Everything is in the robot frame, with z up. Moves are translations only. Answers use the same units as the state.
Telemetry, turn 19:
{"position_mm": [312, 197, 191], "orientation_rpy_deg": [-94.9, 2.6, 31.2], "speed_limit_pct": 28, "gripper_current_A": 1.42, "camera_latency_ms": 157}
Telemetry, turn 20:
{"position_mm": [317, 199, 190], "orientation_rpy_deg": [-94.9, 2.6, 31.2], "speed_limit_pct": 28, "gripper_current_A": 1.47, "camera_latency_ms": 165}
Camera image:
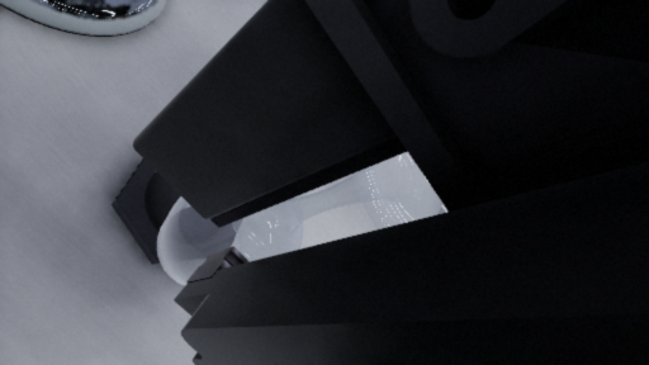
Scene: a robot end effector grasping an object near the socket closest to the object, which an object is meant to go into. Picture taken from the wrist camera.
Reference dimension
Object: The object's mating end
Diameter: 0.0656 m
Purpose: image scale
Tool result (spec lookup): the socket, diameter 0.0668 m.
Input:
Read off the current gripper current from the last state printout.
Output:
1.47 A

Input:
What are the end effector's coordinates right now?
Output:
[317, 199, 190]

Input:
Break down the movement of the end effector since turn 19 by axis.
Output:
[5, 2, -1]
